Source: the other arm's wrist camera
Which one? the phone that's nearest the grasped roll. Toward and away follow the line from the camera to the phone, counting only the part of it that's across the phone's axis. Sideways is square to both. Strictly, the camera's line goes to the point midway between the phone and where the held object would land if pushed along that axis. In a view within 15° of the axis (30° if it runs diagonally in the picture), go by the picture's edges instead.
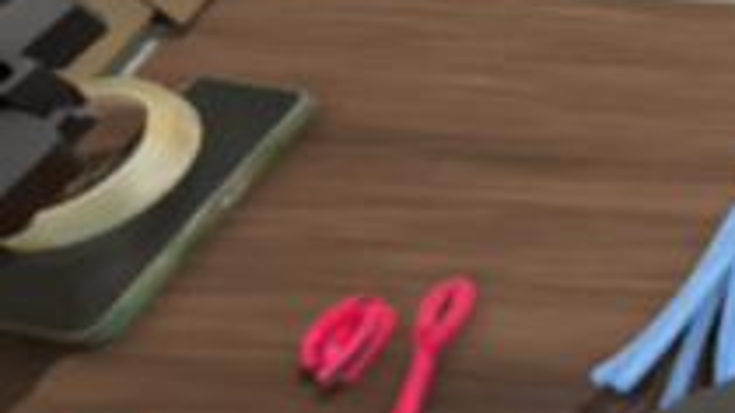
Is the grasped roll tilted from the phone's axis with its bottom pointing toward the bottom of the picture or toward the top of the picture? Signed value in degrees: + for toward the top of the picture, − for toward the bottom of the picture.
1
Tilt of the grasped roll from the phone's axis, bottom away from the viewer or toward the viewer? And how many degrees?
toward, 1 deg
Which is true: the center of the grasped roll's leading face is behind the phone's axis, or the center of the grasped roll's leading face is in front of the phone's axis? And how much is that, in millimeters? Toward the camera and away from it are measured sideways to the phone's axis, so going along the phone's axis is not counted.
Can't tell exactly from this view: somewhere between 1.0 mm in front and 10.0 mm behind. I'd look again from closer, or from another side.
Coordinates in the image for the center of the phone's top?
(144, 192)
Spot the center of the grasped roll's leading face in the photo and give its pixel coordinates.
(94, 166)
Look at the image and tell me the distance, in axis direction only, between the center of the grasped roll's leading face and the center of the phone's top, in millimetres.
20.5 mm
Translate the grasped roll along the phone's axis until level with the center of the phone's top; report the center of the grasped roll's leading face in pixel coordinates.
(138, 188)
